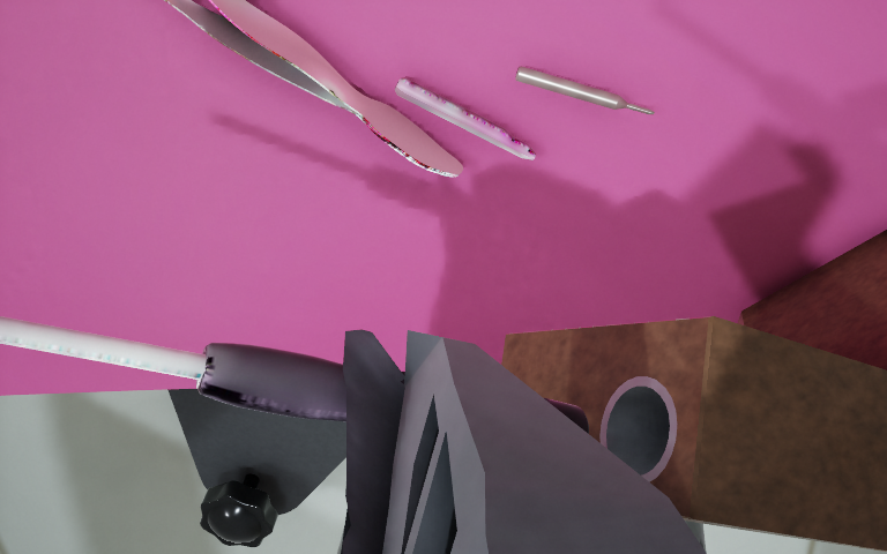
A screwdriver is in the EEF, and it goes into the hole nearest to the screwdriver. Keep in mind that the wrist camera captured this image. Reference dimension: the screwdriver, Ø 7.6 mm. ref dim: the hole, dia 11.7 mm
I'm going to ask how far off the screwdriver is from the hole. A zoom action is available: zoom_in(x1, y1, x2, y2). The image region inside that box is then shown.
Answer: zoom_in(460, 324, 690, 554)
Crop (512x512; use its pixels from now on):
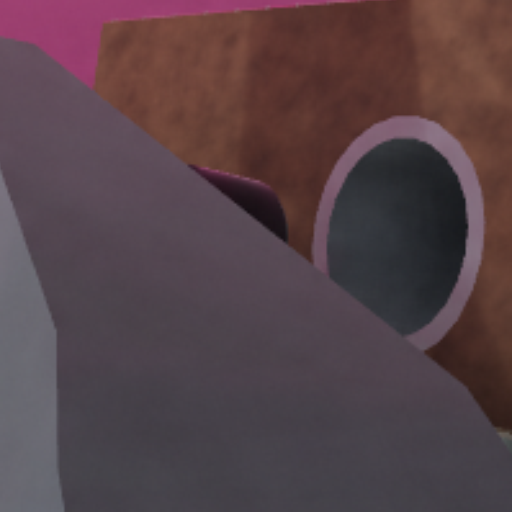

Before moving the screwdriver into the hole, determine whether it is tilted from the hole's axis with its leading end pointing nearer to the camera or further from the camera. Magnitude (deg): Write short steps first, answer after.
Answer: If it were straight, the screwdriver would be seen about 51° from end-on
It's seen about 56° from end-on
Its rear end leans 56 - 51 = 5° further from the camera, so its leading end points nearer to the camera
Final answer: nearer, 5°

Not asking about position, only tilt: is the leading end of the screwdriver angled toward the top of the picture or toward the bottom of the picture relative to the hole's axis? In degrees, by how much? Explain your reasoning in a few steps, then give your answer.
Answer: Leading end at [257, 245]
10 mm back along its center line: [104, 217]
If it were straight, that would be at [114, 215]
The difference has a component of 4.0 px toward the bottom of the picture
At about 18.67 px/mm, that's 4.0 / 18.67 = 0.2 mm
Its rear end leans asin(0.2 / 10) = 1° that way, so its leading end points toward the top of the picture
Final answer: up, 1°

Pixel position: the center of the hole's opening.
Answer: [394, 236]

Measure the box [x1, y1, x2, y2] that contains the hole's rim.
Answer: [326, 137, 467, 338]

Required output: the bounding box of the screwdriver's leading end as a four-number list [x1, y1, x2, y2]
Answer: [222, 182, 294, 309]

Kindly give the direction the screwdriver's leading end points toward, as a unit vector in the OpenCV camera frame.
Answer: [0.89, 0.22, 0.41]

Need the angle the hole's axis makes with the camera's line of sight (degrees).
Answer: 47°

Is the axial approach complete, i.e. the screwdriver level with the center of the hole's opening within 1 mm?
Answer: no

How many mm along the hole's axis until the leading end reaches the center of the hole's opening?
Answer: 10.2 mm

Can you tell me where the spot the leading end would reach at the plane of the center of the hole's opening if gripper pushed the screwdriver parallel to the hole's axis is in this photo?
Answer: [391, 272]

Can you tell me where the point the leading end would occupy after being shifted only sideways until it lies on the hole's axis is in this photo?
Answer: [261, 207]

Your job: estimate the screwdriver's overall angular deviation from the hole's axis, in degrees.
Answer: 6°
